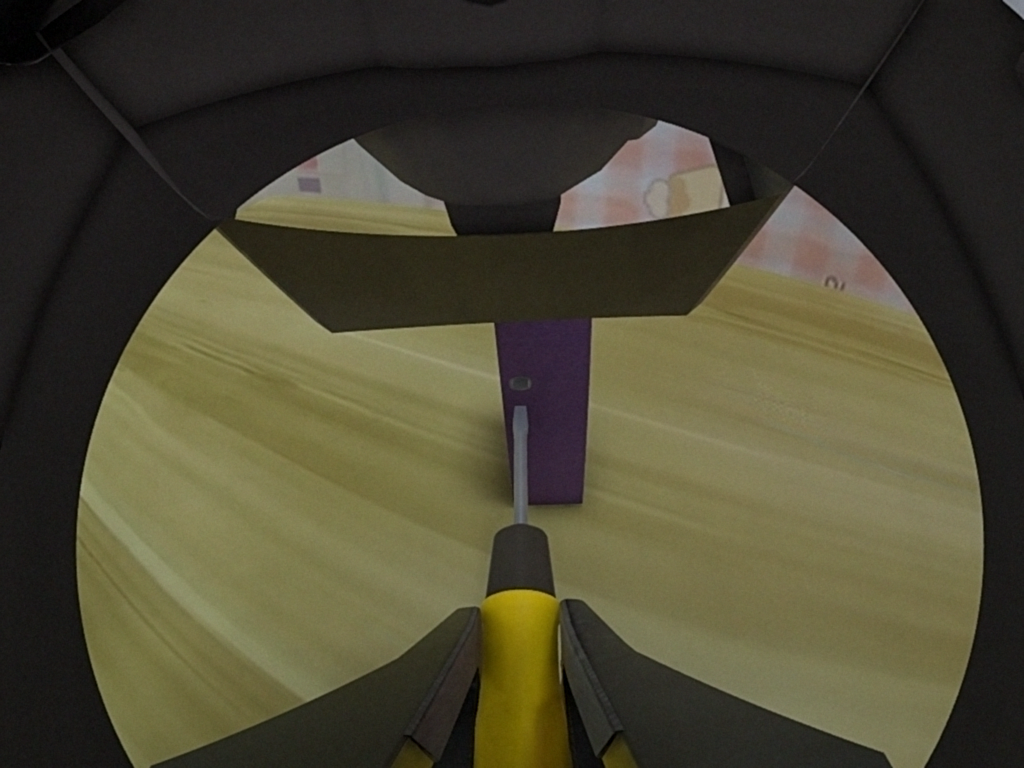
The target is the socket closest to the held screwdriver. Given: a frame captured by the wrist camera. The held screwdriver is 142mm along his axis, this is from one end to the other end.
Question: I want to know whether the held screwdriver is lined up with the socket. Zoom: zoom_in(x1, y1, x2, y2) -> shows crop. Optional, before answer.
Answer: zoom_in(450, 360, 580, 490)
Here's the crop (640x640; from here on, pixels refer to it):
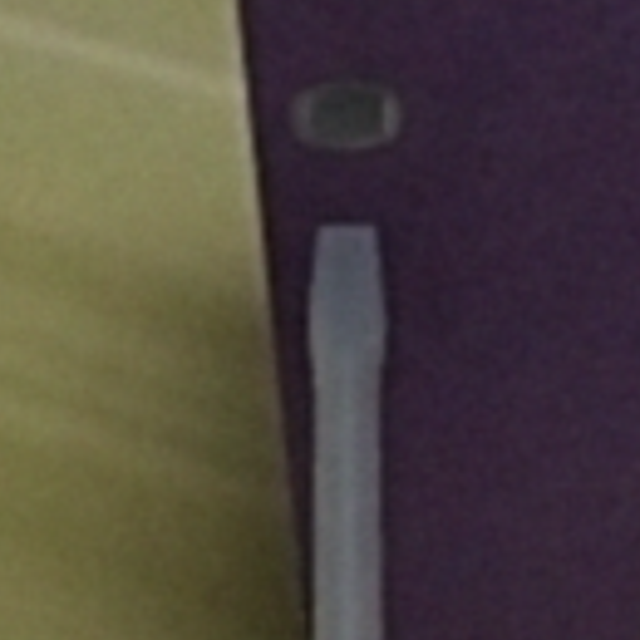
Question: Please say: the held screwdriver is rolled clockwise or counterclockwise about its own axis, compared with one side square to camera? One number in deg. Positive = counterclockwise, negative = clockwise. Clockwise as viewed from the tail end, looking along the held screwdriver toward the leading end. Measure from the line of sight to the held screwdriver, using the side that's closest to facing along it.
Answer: 2
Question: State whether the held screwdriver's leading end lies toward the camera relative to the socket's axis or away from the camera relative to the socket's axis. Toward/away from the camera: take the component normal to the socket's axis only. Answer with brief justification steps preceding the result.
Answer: Leading end at x=346, y=230, socket at x=346, y=116
Gap along the axis ≈ 6.3 mm
Pushed straight in, it lands at x=347, y=159
Its miss has a component of 43.5 px away from the camera
Scale that way ≈ 12.01 px/mm
Offset = 43.5 / 12.01 = 3.6 mm
=> away
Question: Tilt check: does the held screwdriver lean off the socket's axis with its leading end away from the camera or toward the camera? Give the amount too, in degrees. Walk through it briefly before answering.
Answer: If it were straight, the held screwdriver would be seen about 44° from end-on
It's seen about 42° from end-on
Its tail end leans 44 - 42 = 2° toward the camera, so its leading end points away from the camera
=> away, 2 degrees
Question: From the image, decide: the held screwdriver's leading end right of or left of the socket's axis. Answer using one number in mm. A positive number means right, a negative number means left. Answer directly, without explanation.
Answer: 0.2
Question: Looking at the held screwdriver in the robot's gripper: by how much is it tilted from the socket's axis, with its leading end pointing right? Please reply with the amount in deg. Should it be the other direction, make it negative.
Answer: -1
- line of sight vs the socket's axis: 42 degrees
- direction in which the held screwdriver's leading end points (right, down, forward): [0.01, -0.64, 0.77]
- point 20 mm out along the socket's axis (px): x=342, y=354
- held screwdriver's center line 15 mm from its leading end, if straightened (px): x=344, y=415
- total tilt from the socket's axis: 2 degrees
